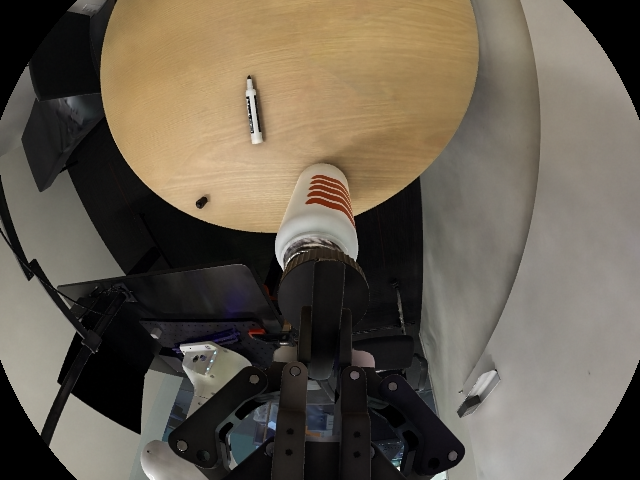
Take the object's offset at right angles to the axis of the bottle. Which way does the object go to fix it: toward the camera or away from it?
Away from the camera, 14.5 mm.

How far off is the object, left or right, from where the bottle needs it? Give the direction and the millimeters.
9.2 mm right

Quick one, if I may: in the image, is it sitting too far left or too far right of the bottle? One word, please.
right

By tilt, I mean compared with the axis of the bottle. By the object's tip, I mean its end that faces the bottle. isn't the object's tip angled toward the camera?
no
